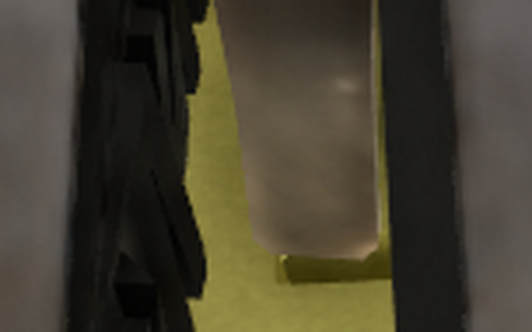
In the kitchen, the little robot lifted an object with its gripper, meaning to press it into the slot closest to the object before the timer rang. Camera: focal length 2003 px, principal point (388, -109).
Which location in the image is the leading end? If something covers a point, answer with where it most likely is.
(317, 245)

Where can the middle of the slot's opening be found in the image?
(346, 257)

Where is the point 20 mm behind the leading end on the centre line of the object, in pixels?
(305, 112)

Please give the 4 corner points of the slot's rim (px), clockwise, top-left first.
(274, 235), (417, 228), (419, 278), (274, 285)

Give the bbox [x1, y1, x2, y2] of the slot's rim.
[274, 228, 419, 285]

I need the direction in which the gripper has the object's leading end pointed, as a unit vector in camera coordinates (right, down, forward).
[0.02, 0.62, 0.79]

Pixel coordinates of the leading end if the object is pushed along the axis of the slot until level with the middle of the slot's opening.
(319, 251)

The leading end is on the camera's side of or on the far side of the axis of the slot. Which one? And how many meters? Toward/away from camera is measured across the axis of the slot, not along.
0.001 m to the far side

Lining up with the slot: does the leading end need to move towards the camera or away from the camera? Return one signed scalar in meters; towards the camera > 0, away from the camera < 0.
+0.001

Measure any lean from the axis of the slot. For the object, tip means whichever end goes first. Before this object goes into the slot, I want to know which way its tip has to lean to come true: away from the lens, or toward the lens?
Away from the lens

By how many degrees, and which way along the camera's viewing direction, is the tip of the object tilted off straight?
6° toward the camera

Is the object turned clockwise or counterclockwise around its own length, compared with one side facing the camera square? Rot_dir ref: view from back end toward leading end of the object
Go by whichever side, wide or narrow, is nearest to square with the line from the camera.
clockwise

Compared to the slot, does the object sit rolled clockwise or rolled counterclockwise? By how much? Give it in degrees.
7° clockwise

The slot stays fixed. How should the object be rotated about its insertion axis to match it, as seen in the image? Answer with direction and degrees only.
counterclockwise 7 degrees

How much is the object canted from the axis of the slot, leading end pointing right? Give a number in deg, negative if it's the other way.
-4

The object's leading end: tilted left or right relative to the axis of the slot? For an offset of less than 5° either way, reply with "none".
none
